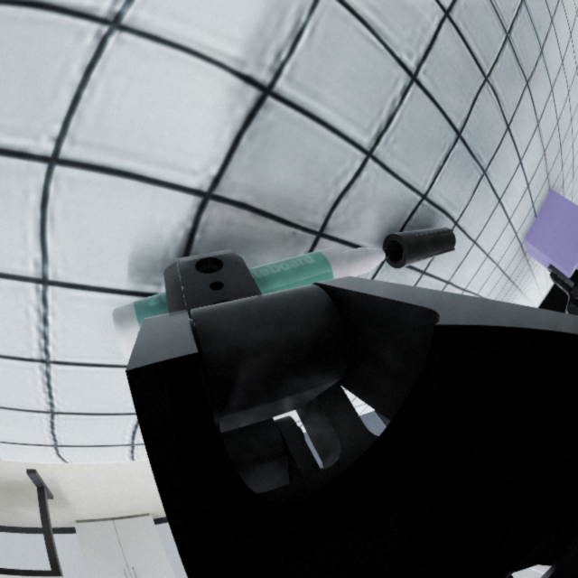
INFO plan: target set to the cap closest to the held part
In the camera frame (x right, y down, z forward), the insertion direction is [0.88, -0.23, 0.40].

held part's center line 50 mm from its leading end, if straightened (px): [276, 279]
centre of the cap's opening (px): [394, 251]
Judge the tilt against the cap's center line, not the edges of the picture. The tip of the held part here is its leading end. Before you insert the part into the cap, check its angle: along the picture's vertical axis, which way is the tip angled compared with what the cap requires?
Up
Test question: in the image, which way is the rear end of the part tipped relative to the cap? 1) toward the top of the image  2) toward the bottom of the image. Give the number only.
2
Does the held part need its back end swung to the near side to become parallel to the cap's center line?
no
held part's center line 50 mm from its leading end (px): [281, 284]
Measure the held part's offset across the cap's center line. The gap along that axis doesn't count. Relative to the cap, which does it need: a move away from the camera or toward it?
away
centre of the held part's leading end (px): [386, 253]
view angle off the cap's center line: 45°
